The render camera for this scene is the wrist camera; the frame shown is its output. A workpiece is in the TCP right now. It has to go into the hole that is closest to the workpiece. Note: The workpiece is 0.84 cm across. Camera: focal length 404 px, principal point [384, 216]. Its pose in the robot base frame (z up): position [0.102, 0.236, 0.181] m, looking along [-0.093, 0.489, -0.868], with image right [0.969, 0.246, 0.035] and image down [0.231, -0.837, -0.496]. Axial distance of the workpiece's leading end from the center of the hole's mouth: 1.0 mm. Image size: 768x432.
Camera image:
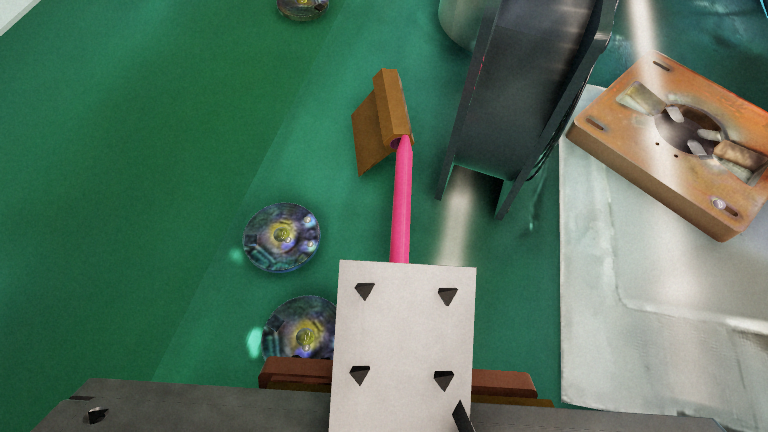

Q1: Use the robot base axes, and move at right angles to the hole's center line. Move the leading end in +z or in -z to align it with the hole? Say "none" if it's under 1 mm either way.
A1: -z
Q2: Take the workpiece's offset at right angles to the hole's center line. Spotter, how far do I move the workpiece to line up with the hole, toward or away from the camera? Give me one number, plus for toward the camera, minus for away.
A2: -5 mm
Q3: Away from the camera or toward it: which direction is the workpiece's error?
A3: Toward the camera.
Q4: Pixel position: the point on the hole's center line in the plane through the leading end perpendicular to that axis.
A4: [399, 144]
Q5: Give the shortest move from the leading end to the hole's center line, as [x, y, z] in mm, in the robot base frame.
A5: [-2.6, -1.0, -5.7]
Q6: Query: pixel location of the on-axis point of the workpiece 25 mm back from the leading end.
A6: [403, 173]
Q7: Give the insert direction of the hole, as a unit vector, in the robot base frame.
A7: [-0.37, 0.93, 0.00]
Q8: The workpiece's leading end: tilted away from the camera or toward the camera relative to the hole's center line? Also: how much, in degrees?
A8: away, 7 deg
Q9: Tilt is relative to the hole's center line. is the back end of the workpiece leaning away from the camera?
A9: no
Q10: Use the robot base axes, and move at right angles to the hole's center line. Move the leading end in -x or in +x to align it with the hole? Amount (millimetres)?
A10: -x, 3 mm
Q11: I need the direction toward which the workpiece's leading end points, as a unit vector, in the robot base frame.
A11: [-0.18, 0.98, -0.09]
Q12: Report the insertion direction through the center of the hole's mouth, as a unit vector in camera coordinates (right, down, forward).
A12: [-0.13, -0.86, 0.49]
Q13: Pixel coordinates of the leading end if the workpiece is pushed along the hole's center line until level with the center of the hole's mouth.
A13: [404, 136]
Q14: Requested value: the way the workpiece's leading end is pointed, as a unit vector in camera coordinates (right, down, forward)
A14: [0.07, -0.82, 0.57]
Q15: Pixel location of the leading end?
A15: [405, 137]
